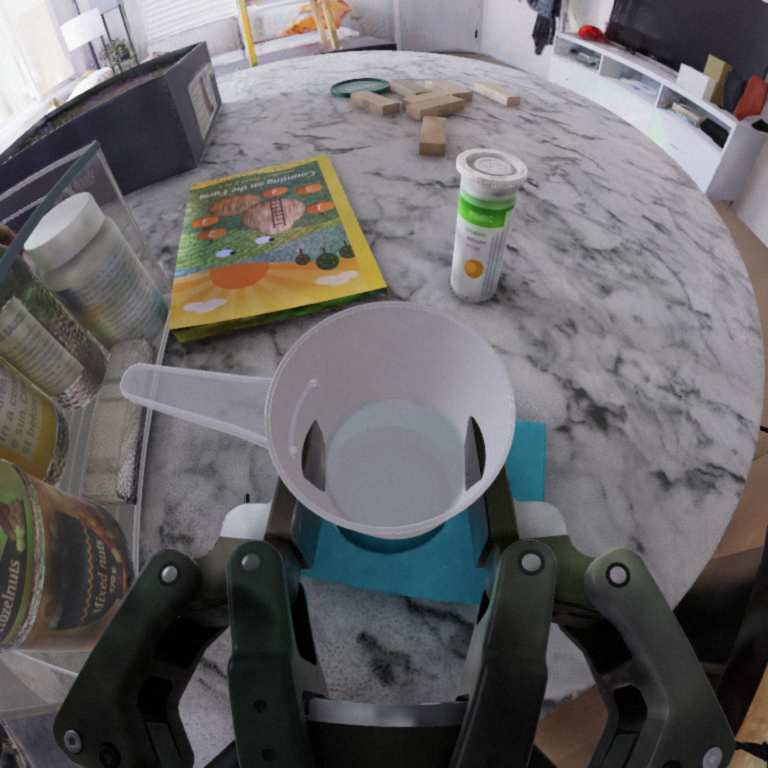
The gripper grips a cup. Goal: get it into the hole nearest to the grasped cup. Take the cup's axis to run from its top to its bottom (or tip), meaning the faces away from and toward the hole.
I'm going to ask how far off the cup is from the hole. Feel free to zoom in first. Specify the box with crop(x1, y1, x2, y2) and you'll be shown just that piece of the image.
crop(250, 340, 530, 620)
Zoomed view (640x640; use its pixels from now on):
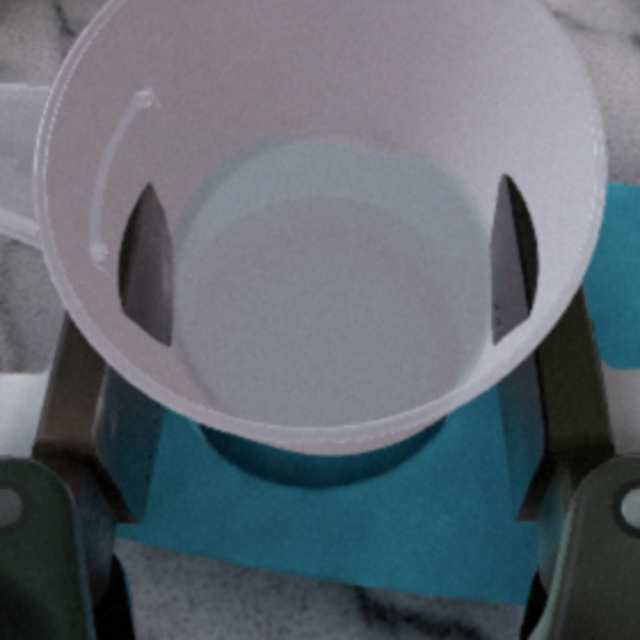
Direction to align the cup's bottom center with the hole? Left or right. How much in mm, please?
left, 2.7 mm
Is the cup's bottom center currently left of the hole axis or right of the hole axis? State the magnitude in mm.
right, 2.7 mm
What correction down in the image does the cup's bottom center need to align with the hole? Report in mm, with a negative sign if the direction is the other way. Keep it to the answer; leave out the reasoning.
-0.6
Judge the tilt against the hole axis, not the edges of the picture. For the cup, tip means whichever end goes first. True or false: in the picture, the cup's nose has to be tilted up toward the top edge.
False
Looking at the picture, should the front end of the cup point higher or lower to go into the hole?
lower
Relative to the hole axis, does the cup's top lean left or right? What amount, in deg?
left, 1 degree
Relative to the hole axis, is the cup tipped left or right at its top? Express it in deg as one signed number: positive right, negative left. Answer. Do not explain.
-1
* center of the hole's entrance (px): (318, 336)
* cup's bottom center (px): (332, 284)
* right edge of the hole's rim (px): (472, 332)
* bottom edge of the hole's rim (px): (319, 490)
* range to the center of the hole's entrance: 14.3 cm
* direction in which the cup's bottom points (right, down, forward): [0.06, 0.42, 0.90]
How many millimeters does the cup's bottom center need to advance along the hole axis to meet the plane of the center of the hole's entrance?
Unclear when looking along the axis: about 26 to 42 mm. A side view would settle it.
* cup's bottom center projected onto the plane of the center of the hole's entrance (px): (335, 339)
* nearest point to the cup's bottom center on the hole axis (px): (311, 280)
